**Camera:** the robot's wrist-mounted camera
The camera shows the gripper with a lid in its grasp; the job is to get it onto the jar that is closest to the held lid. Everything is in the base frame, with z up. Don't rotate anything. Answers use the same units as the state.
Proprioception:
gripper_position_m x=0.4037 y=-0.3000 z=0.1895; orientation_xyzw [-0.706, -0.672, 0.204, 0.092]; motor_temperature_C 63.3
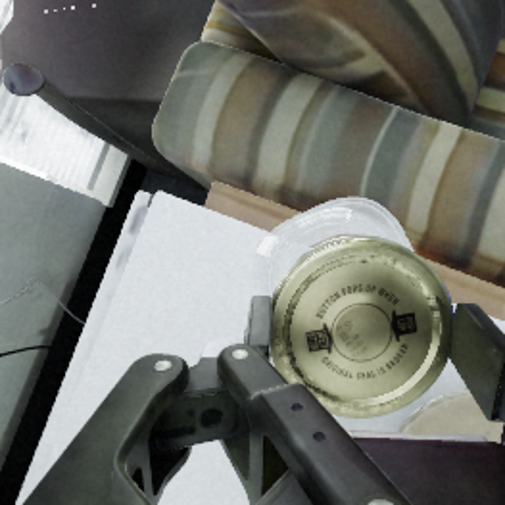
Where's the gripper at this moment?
x=0.4037 y=-0.3000 z=0.1895
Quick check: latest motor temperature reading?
63.3 C
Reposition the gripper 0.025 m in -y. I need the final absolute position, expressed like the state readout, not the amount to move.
x=0.4037 y=-0.3250 z=0.1895
